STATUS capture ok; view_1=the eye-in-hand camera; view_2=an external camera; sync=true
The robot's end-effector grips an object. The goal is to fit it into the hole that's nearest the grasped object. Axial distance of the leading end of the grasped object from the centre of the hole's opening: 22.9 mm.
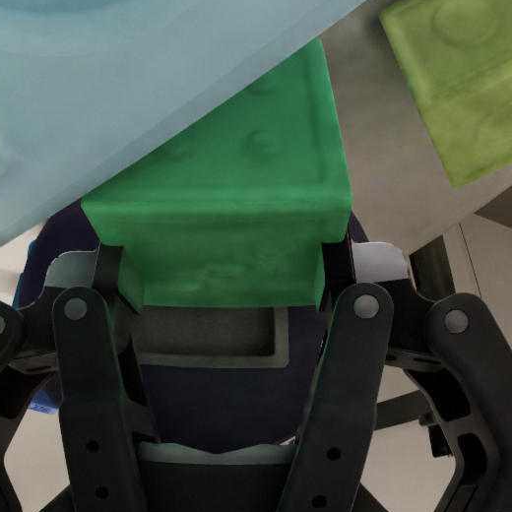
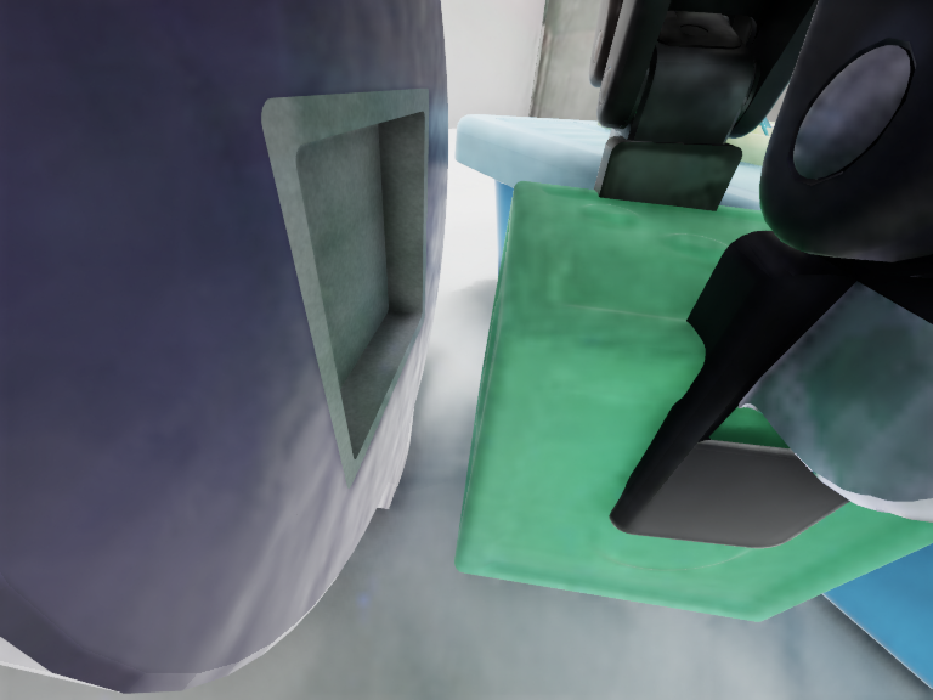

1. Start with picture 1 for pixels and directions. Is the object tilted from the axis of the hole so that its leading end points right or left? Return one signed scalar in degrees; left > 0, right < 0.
-0.6
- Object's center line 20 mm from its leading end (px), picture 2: (589, 379)
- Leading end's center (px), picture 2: (485, 362)
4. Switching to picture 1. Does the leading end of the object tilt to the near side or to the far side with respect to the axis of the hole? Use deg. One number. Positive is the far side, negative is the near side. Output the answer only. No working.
-0.7
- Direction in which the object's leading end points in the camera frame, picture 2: [-0.99, -0.16, 0.04]
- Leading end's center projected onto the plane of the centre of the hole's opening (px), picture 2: (369, 343)
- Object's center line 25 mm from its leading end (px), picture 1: (229, 184)
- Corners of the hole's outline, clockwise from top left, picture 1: (126, 212), (272, 212), (275, 356), (101, 348)
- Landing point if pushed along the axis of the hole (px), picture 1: (236, 262)
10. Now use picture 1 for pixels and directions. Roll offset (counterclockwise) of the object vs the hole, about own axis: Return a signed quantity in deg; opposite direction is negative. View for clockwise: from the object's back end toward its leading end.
-0.2
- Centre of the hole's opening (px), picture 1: (192, 279)
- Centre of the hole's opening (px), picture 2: (391, 276)
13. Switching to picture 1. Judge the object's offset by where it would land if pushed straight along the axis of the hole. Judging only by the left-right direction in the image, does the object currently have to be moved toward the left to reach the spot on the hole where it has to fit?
Yes
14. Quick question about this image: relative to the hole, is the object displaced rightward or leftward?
It's displaced rightward.
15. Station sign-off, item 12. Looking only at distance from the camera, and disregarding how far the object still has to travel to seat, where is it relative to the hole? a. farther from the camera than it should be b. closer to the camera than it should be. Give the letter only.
a
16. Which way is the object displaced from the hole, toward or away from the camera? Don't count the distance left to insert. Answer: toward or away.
away
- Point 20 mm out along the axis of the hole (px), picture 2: (482, 290)
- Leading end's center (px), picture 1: (234, 230)
